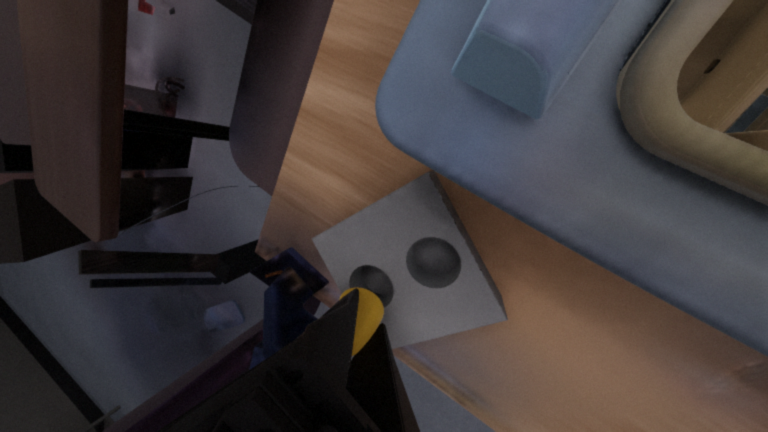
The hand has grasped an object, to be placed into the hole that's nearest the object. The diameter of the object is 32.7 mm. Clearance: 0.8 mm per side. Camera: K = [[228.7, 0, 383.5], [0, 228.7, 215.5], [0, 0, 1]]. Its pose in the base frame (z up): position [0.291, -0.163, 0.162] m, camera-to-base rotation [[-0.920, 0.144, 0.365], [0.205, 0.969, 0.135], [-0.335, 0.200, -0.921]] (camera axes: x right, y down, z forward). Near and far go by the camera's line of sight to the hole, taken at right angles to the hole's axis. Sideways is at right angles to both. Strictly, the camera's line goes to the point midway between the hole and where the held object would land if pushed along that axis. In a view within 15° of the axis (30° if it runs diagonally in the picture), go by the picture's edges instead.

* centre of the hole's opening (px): [370, 287]
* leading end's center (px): [361, 306]
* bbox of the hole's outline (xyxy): [349, 265, 393, 309]
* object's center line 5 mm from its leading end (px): [359, 311]
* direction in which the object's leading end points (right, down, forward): [0.21, -0.32, 0.93]
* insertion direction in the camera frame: [0.33, -0.20, 0.92]
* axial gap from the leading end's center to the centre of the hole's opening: 7 mm
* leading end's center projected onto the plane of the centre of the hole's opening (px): [365, 301]
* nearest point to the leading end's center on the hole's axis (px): [366, 292]
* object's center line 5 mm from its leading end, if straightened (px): [358, 310]

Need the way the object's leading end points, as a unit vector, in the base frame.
[0.10, -0.14, -0.98]

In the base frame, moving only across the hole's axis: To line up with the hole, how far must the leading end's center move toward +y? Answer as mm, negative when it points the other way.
-10

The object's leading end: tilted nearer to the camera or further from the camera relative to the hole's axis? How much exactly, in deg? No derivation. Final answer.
1° nearer

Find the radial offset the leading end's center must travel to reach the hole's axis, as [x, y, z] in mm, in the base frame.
[-6.6, -10.3, 0.0]

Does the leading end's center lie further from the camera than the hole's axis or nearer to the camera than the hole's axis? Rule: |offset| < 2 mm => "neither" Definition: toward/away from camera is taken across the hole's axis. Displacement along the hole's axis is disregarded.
further

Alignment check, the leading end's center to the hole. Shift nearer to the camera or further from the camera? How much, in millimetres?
12 mm nearer

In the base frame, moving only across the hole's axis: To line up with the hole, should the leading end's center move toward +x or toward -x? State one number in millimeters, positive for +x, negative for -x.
-7

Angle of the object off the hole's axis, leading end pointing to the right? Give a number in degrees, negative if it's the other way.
-10

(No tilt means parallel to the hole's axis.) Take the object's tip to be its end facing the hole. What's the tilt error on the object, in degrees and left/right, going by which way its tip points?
10° left
